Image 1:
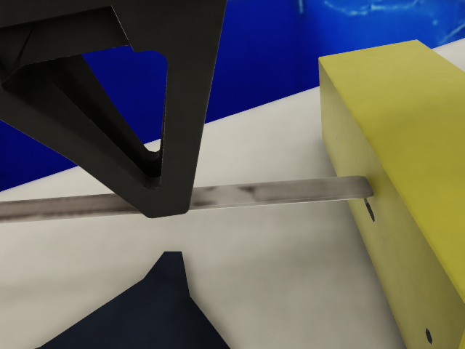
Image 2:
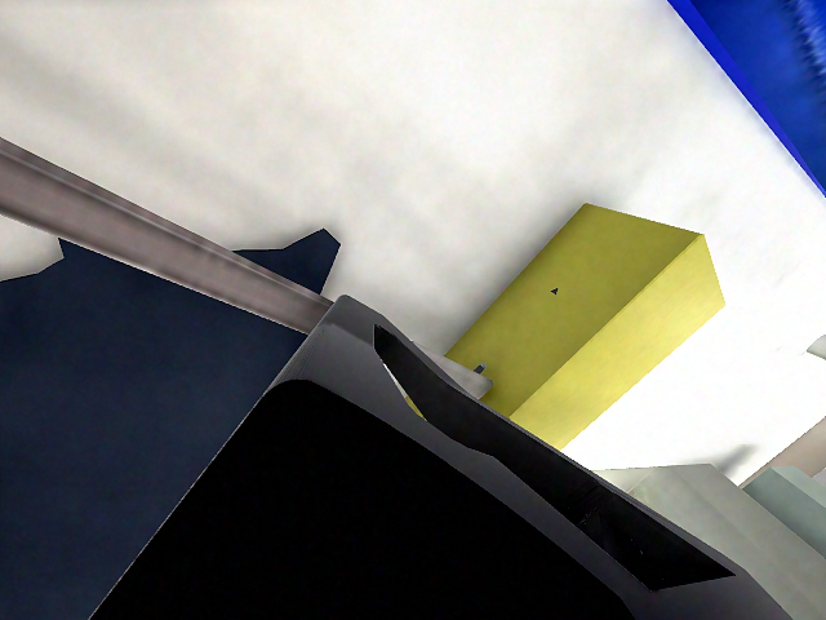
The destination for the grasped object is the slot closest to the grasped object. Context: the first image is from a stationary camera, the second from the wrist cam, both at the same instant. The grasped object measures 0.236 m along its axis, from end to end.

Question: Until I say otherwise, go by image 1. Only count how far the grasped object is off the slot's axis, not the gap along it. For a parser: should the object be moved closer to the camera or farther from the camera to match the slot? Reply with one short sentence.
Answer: It should be moved farther from the camera.
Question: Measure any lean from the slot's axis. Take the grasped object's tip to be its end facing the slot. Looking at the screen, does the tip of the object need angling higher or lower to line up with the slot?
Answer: Higher
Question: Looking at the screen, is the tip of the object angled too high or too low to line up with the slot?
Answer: Too low
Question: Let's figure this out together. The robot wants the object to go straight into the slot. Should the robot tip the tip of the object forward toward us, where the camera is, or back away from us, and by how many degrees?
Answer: Forward toward us, 4 degrees.
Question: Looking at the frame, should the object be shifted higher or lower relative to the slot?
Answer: Lower
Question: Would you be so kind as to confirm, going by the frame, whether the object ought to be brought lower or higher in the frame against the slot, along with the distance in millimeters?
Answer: Lower, 7.6 mm
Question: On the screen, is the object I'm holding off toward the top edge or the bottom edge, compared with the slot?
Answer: top
